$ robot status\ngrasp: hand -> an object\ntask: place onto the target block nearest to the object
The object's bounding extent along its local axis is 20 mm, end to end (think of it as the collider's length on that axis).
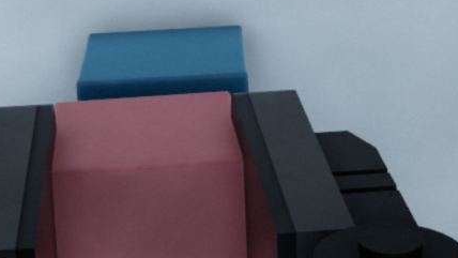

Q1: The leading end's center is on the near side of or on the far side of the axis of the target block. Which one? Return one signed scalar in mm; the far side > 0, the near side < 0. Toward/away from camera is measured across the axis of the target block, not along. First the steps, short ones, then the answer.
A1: Leading end at (147, 176), target block at (167, 160)
Gap along the axis ≈ 3.0 mm
Pushed straight on, it lands at (147, 166)
Its miss has a component of 8.0 px to the far side
Scale that way ≈ 8.0 px/mm
Offset = 8.0 / 8.0 = 1.0 mm
Answer: 1.0
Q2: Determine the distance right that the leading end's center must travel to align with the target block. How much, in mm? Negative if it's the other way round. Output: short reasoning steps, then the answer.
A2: Leading end at (147, 176), target block at (167, 160)
Gap along the axis ≈ 3.0 mm
Pushed straight on, it lands at (147, 166)
Its miss has a component of 18.8 px left
Scale that way ≈ 8.46 px/mm
Offset = 18.8 / 8.46 = 2.2 mm
Answer: 2.2
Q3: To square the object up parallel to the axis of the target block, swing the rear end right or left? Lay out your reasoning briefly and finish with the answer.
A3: Leading end at (147, 176)
20 mm back along its center line: (151, 254)
If it were straight, that would be at (141, 253)
The difference has a component of 10.5 px right
At about 9.77 px/mm, that's 10.5 / 9.77 = 1.1 mm
Its rear end leans asin(1.1 / 20) = 3° that way, so its leading end points left
Answer: Left
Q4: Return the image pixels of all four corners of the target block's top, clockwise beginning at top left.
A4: (74, 82), (248, 72), (258, 236), (87, 245)
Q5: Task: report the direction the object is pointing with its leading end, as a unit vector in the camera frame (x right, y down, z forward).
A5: [-0.02, -0.19, 0.98]
